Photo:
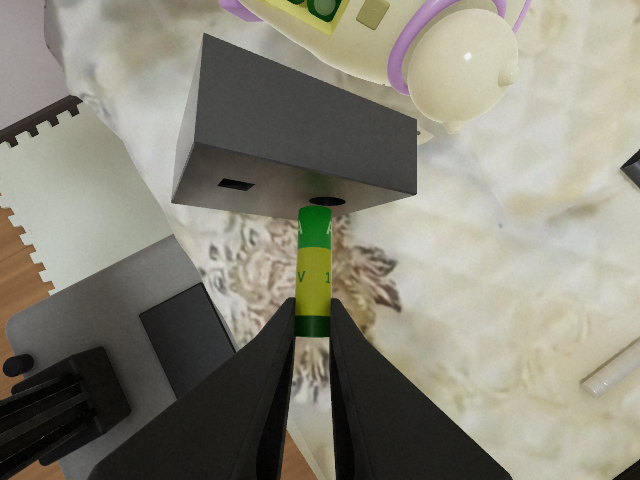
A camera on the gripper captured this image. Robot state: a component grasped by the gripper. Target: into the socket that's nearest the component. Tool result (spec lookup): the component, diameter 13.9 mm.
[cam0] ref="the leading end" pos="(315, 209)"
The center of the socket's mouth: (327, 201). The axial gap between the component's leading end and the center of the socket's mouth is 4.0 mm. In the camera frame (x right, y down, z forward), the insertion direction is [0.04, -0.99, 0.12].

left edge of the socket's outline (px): (308, 200)
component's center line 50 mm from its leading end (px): (312, 335)
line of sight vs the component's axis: 67 deg
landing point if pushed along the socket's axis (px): (315, 199)
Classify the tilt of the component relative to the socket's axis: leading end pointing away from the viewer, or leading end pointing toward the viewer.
away
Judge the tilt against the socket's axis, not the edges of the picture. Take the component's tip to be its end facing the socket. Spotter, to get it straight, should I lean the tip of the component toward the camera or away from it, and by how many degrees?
Toward the camera, 11°
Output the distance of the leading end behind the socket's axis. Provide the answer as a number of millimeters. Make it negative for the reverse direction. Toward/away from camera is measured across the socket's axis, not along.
-2.2
